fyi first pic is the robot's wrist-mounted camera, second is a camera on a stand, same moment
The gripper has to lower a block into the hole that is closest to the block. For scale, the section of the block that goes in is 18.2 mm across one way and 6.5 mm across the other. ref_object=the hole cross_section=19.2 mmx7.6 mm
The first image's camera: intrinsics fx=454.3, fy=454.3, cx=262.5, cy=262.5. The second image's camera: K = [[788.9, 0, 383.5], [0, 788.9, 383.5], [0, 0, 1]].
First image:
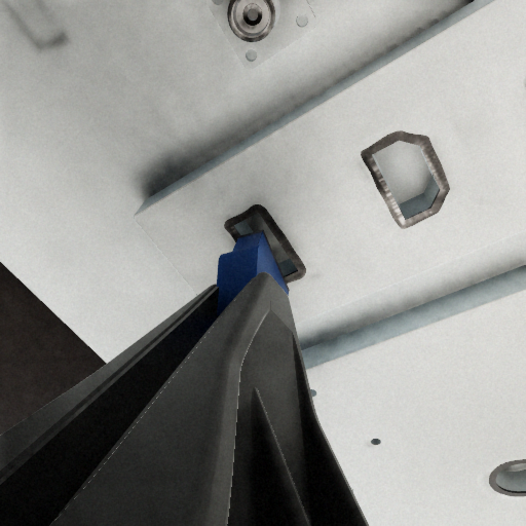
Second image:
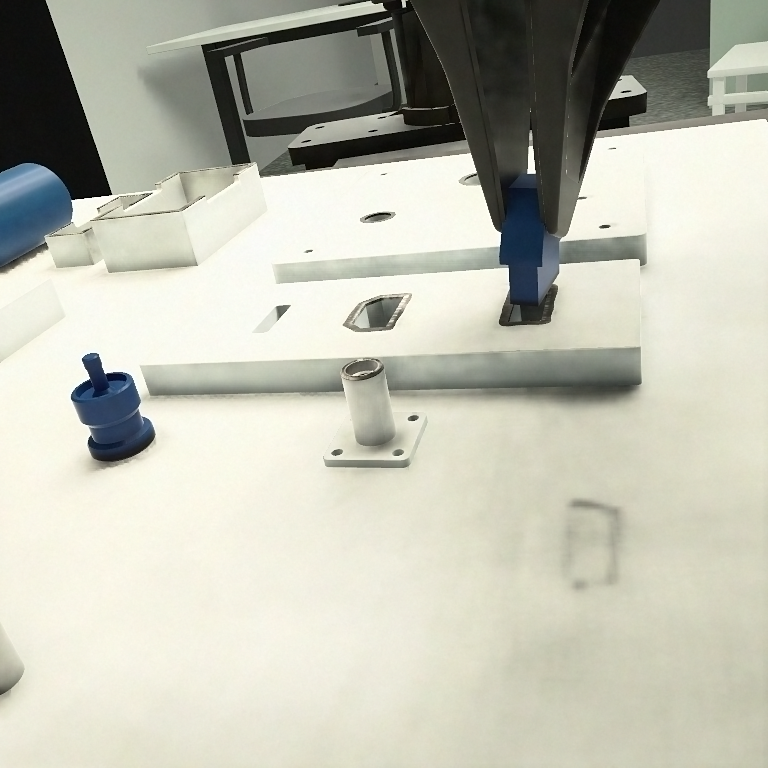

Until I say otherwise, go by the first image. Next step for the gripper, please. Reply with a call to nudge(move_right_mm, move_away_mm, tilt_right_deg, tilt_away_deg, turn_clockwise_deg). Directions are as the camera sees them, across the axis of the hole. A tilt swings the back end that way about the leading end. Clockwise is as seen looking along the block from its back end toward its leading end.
nudge(-0.2, -2.6, 4, 0, -10)
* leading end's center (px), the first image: [264, 264]
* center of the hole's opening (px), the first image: [266, 248]
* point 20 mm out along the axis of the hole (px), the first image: [258, 297]
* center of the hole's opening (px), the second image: [529, 303]
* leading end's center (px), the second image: [535, 288]
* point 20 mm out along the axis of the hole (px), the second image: [521, 220]
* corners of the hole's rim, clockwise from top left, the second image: [517, 288], [549, 286], [541, 320], [507, 322]
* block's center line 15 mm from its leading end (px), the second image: [533, 226]
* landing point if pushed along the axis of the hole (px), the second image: [536, 299]
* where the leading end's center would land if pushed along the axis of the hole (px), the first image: [265, 257]
